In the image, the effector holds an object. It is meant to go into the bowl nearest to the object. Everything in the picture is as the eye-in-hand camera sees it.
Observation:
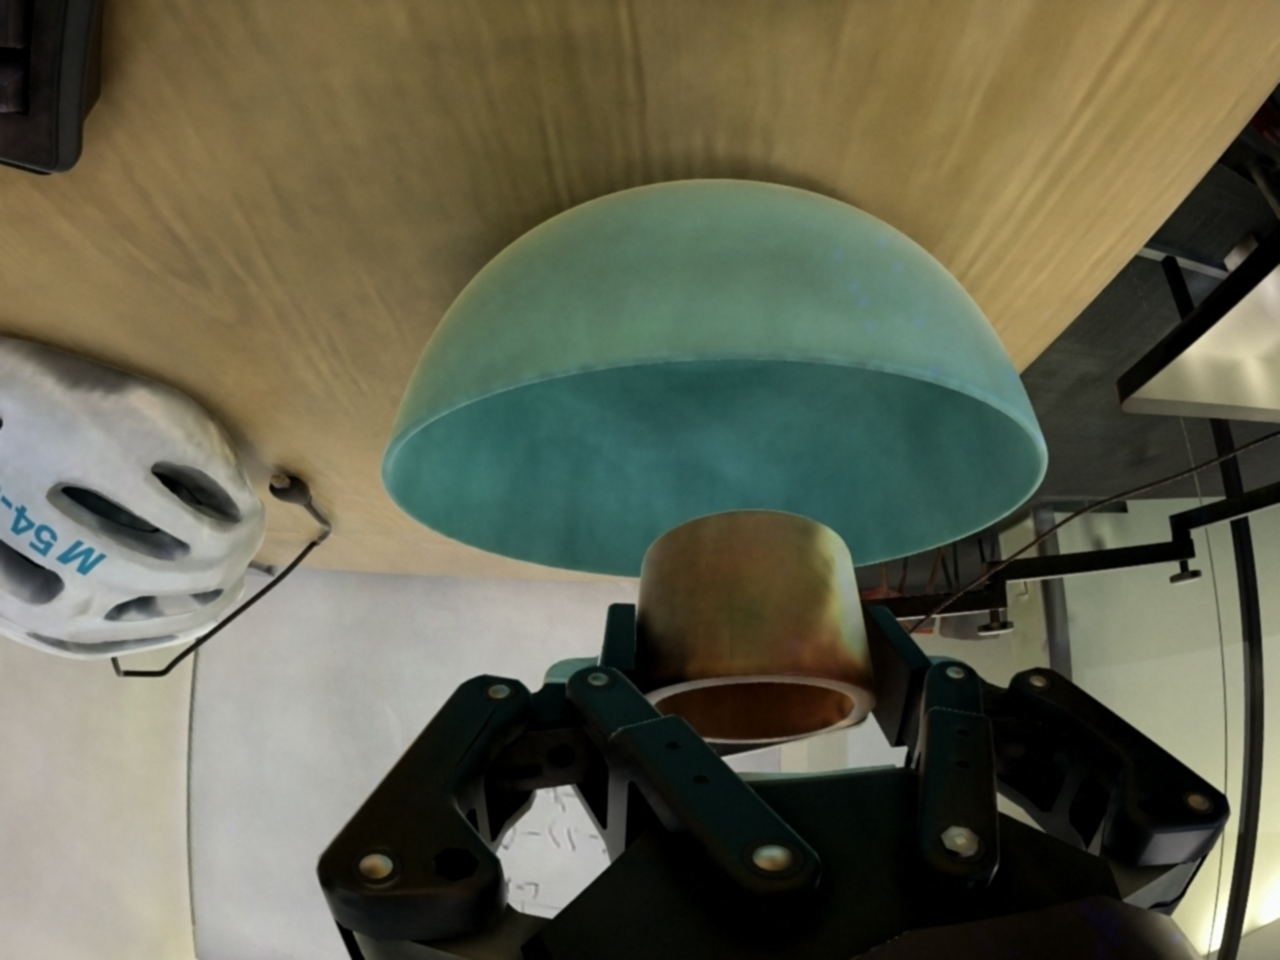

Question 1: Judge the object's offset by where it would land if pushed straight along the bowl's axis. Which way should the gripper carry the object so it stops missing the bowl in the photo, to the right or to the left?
It should carry it to the left.
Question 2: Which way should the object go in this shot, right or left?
It should go left.
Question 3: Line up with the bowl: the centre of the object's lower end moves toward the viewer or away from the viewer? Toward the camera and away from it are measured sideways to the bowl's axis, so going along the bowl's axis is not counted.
Toward
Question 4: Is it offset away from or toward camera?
Away
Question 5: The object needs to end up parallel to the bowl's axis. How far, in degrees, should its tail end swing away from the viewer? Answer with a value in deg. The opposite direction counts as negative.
+18
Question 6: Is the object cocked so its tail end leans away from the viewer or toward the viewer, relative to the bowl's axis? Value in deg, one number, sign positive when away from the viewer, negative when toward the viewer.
-18
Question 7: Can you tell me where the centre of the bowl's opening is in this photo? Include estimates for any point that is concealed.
x=716, y=519
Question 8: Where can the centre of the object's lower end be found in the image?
x=746, y=564
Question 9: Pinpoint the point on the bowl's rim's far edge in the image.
x=722, y=576
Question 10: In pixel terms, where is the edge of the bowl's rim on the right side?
x=1013, y=507
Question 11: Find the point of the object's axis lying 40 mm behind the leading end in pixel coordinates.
x=749, y=700
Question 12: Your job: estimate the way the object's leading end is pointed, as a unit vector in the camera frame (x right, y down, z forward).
[0.06, -0.80, 0.60]
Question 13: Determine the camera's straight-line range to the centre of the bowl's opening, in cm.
16.8 cm
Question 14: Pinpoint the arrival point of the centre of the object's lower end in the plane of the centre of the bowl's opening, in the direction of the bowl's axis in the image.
x=745, y=532
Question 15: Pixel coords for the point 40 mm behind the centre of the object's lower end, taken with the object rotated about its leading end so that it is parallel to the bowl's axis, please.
x=748, y=706
